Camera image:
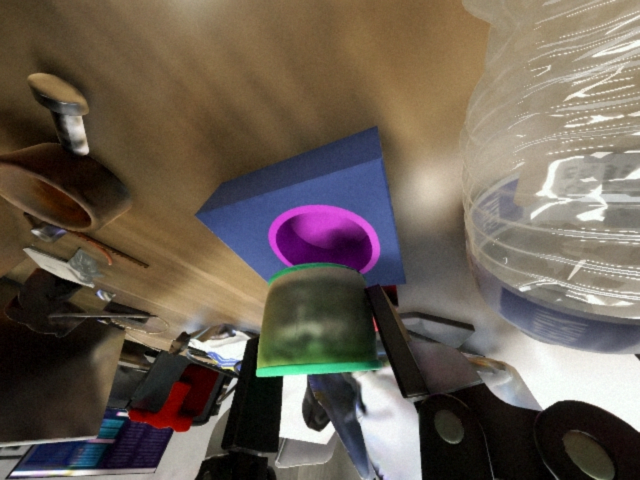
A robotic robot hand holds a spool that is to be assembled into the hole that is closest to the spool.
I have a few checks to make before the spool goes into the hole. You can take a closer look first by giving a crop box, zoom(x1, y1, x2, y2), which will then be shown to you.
zoom(190, 150, 490, 450)
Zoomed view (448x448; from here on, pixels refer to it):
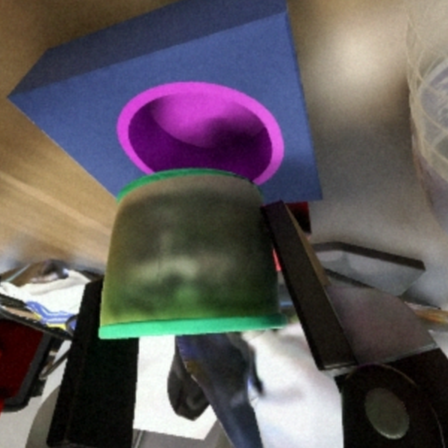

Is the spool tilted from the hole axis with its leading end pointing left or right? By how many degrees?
Left, 10.5°

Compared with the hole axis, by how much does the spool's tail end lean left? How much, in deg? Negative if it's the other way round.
-10.5

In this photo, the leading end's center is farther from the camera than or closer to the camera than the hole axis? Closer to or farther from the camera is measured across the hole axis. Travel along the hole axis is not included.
Farther

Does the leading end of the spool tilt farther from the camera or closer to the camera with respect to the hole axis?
Closer

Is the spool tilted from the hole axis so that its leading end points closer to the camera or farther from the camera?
Closer

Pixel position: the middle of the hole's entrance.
(199, 150)

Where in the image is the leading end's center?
(191, 203)

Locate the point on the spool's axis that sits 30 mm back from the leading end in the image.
(195, 306)

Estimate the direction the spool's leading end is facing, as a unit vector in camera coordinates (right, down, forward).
[-0.04, -0.81, 0.59]

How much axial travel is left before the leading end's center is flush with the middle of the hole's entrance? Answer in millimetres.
16.0 mm

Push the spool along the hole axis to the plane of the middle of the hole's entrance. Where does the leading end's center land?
(197, 165)
